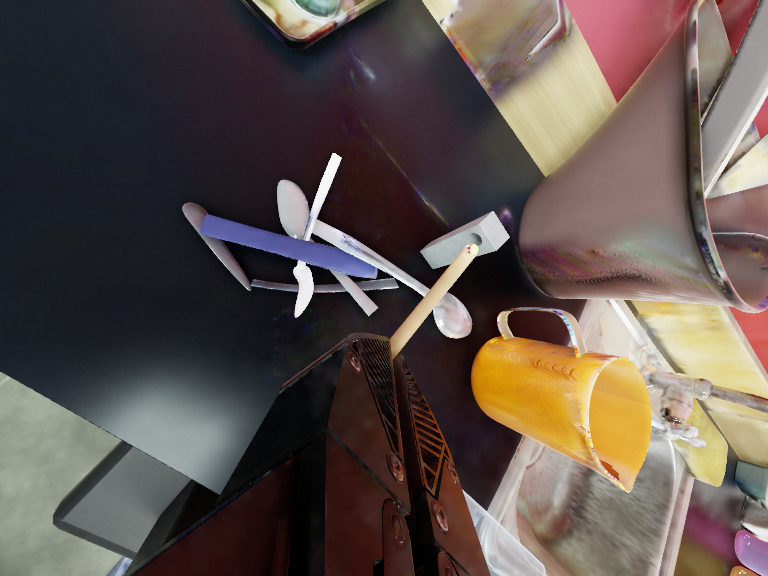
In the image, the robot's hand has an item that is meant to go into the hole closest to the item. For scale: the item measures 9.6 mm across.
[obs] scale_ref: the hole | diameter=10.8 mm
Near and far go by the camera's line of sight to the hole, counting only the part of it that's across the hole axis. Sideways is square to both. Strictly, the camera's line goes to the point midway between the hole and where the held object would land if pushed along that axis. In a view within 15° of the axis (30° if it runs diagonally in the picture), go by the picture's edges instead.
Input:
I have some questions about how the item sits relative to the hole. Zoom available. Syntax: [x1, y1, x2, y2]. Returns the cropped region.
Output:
[400, 210, 500, 310]
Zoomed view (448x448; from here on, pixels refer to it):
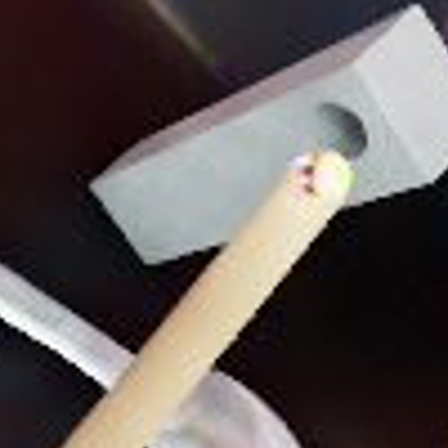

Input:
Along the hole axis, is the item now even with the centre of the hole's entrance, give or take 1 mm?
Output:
No

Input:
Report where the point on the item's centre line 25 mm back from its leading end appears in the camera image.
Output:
(260, 254)

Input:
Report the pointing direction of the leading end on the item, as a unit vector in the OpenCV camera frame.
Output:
[0.61, -0.60, 0.51]

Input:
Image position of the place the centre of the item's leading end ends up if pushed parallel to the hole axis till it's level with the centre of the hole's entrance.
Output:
(353, 143)

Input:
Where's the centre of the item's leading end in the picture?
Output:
(332, 164)

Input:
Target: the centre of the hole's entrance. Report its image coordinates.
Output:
(336, 131)

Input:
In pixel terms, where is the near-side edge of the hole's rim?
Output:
(355, 113)

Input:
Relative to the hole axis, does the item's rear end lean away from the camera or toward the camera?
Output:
Toward

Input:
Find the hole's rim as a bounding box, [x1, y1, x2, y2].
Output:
[307, 101, 367, 160]
